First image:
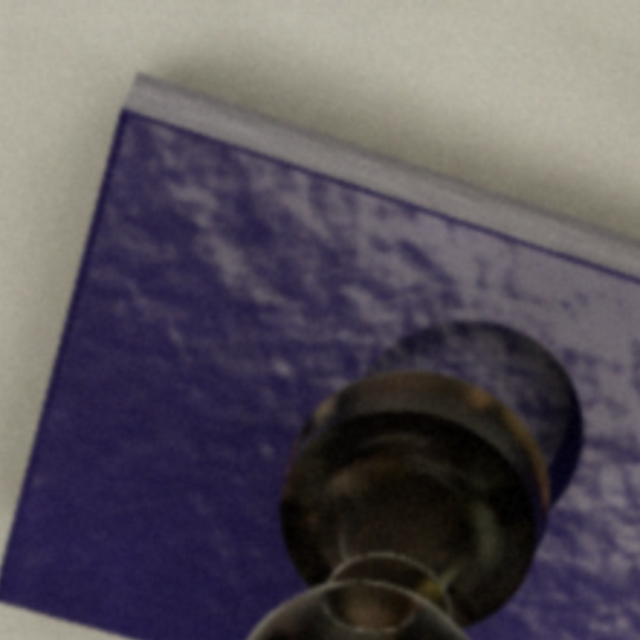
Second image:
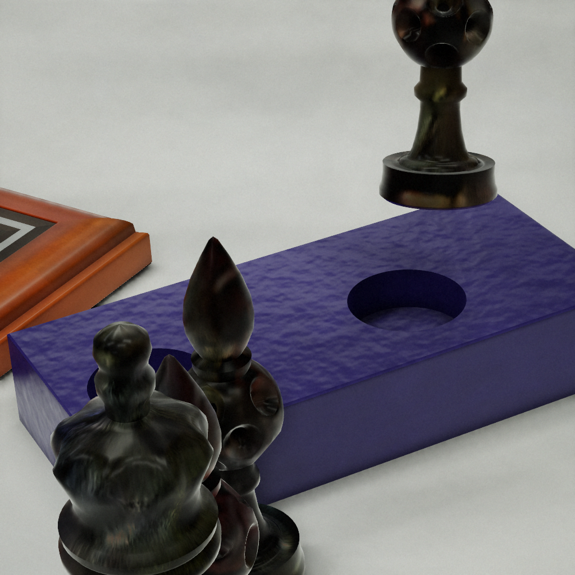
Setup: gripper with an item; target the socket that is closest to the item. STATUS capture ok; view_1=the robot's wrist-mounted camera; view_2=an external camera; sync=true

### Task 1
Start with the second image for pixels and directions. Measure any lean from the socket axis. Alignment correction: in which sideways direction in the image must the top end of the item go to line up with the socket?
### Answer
Left

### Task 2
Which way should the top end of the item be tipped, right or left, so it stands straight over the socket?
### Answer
It should be tipped left.

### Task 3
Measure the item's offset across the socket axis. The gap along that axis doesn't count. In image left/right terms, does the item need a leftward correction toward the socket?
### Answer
Yes

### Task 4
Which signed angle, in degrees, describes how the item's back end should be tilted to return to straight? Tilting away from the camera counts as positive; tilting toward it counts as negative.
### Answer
-14°

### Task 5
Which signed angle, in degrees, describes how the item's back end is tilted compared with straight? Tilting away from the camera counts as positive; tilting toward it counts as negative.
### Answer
+14°

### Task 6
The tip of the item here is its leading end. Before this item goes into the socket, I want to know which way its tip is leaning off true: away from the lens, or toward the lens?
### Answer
Toward the lens

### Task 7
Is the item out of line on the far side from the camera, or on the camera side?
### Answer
On the far side from the camera, 2.9 mm.
